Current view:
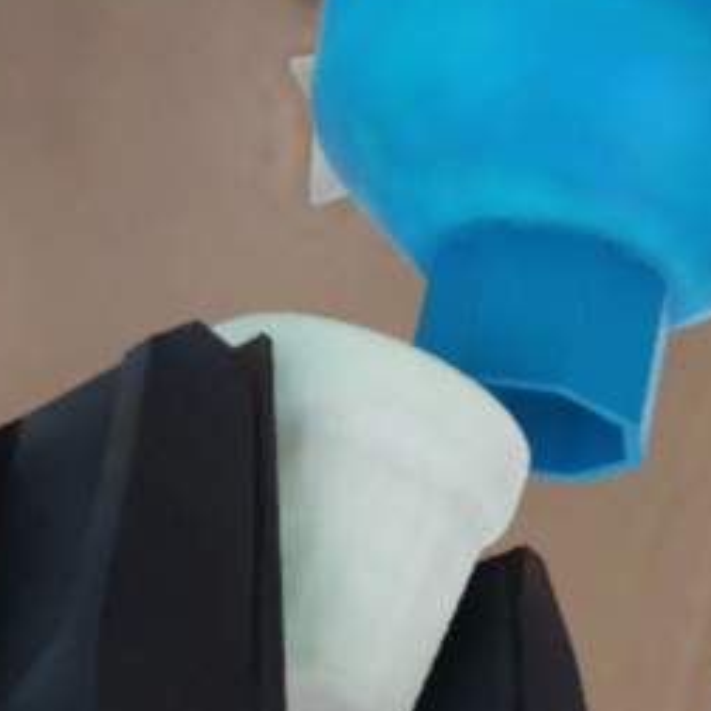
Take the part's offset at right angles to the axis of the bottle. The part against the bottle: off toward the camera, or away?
toward the camera
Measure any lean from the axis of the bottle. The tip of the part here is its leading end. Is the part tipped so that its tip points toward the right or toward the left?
Its tip points toward the right.
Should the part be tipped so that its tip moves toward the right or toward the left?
Its tip should move toward the left.
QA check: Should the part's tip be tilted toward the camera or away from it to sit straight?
The tip should be tilted 2° toward the camera.
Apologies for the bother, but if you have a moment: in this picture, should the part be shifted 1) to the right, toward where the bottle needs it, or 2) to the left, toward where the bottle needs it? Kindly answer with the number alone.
1
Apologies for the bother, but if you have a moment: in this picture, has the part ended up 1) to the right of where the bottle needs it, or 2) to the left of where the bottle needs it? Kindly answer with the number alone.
2
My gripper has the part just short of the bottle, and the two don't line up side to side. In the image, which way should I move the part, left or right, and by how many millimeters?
Right, 12.4 mm
